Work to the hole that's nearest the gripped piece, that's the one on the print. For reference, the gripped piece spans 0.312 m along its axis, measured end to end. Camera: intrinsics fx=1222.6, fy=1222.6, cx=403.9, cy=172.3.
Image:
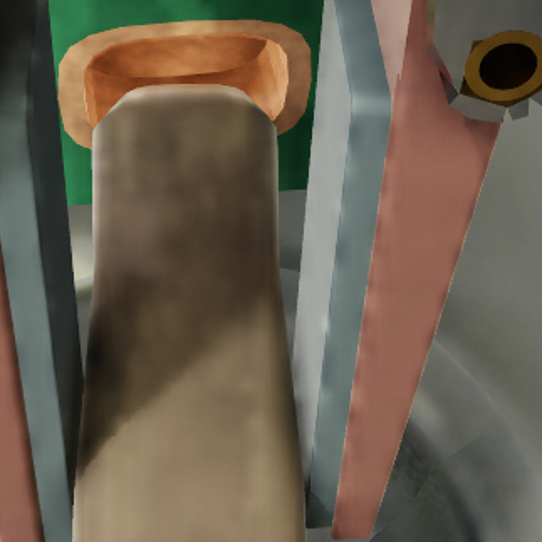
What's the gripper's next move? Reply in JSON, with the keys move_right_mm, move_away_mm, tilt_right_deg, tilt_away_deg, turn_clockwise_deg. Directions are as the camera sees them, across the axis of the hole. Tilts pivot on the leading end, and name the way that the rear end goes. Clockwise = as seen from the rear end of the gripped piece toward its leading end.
{"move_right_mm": 0.8, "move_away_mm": -2.8, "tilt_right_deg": 6, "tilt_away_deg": 4, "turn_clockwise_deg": 0}
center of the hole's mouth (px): (188, 89)
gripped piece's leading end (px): (186, 112)
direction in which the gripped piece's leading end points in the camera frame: [-0.14, -0.64, 0.75]
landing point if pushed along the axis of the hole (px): (185, 105)
